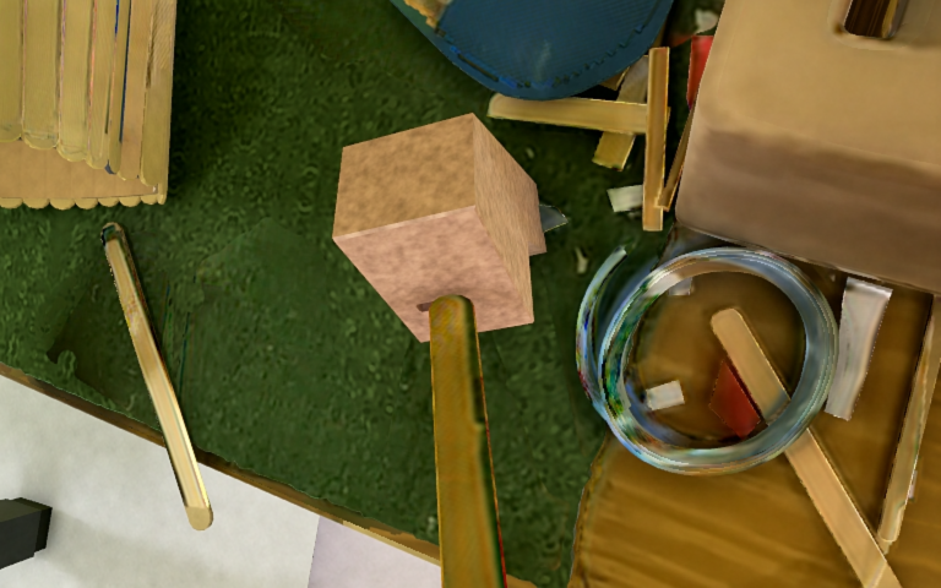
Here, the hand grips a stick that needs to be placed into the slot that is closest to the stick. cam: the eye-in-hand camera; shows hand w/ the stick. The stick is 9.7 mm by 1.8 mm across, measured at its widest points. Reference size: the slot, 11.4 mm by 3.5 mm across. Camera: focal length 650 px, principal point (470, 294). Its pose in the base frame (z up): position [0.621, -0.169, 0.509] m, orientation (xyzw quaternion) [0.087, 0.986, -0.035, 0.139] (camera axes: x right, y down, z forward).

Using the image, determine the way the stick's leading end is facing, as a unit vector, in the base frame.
[0.14, -0.77, -0.62]
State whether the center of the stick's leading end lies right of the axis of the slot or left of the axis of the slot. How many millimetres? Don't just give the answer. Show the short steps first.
Leading end at (450, 295), slot at (440, 304)
Gap along the axis ≈ 2.7 mm
Pushed straight in, it lands at (450, 285)
Its miss has a component of 9.6 px right
Scale that way ≈ 4.48 px/mm
Offset = 9.6 / 4.48 = 2.1 mm
Answer: Right, 2.1 mm
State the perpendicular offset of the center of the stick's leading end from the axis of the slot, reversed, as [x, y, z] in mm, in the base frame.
[4.8, 3.1, -5.8]
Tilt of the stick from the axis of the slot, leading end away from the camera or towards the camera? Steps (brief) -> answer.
If it were straight, the stick would be seen about 58° from end-on
It's seen about 45° from end-on
Its rear end leans 58 - 45 = 13° towards the camera, so its leading end points away from the camera
Answer: Away
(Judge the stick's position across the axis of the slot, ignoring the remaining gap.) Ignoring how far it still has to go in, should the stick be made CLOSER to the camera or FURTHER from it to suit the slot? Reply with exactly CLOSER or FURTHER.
FURTHER
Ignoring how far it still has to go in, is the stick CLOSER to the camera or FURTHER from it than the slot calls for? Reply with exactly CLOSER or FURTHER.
CLOSER
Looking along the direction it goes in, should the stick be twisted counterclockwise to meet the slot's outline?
Yes.
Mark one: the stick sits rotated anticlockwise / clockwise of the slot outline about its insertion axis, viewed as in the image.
clockwise
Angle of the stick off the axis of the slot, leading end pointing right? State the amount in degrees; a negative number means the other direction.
-3
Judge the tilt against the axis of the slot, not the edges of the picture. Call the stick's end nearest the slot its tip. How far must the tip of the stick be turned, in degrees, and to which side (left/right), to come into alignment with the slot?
3 degrees, right
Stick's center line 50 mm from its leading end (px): (468, 513)
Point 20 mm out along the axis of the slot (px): (440, 384)
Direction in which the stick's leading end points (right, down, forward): [-0.08, -0.70, 0.71]
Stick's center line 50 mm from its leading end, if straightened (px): (450, 537)
